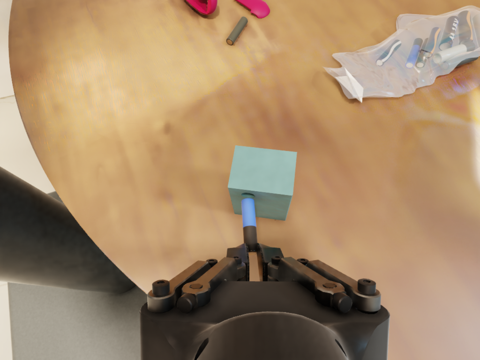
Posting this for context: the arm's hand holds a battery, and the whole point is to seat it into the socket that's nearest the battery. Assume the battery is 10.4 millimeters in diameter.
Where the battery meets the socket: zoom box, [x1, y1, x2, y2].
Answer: [190, 170, 290, 270]
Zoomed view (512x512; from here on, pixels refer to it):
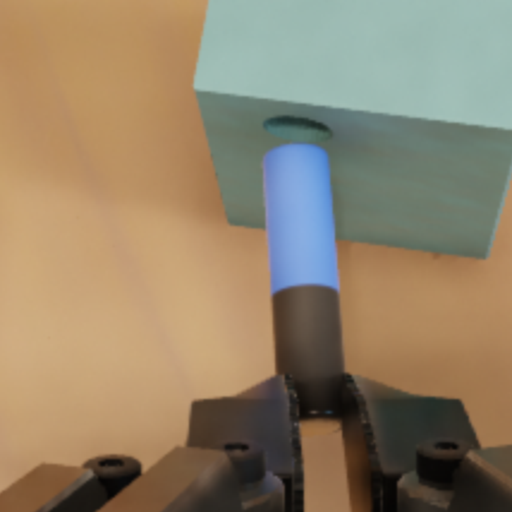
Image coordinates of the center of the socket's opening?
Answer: (298, 129)
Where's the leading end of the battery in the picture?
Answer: (294, 150)
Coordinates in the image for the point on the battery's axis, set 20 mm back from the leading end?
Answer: (303, 269)
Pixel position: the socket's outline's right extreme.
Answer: (333, 135)
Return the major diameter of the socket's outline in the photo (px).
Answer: 71
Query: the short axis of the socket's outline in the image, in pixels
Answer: 24
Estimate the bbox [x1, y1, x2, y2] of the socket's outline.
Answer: [263, 116, 333, 142]
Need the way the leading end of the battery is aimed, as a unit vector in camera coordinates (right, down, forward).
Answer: [-0.05, -0.87, 0.49]
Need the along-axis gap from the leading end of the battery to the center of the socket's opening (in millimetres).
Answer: 3.5
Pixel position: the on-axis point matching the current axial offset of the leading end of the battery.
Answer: (294, 150)
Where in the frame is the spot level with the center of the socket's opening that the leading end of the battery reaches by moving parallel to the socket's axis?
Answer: (297, 130)
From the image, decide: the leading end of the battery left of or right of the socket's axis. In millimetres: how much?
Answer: 0.0 mm
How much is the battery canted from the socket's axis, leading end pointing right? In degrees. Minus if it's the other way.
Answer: -11.7
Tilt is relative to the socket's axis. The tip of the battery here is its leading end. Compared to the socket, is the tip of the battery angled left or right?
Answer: Left.
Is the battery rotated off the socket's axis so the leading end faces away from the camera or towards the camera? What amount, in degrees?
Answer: 7.4° away
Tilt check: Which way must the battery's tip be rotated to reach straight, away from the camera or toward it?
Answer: The tip must be rotated 7.4° toward the camera.
